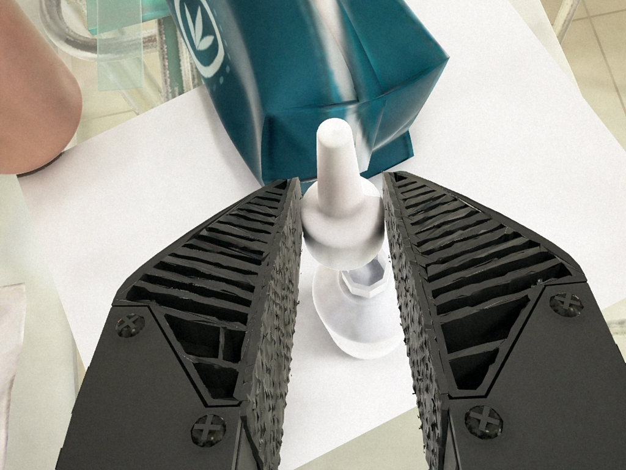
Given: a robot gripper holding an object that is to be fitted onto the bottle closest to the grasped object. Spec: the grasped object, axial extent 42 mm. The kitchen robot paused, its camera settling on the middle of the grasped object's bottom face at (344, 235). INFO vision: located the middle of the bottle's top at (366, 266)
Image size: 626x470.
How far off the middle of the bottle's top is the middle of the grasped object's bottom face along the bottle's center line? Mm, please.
Hard to tell from nearly end-on: about 15 to 32 mm. A look from the side would help.

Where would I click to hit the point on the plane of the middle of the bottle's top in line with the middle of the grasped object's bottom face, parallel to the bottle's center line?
(348, 263)

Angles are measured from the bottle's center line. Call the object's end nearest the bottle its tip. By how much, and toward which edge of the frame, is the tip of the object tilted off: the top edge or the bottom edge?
9.3° toward the bottom edge

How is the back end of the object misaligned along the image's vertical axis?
Tilted up

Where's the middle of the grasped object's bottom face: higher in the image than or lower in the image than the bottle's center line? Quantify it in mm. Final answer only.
Higher, 1.0 mm

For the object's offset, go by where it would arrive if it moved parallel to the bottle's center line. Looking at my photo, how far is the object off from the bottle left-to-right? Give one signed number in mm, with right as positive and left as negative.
-5.2 mm

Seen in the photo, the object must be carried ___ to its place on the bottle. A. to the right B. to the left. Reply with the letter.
A

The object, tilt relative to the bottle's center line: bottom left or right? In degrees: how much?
0.0 degrees

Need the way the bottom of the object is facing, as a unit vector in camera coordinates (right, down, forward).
[0.09, 0.43, 0.90]

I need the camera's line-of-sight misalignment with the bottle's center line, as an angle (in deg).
13.1 degrees

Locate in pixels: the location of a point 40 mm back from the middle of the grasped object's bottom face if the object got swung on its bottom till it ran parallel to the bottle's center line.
(334, 170)
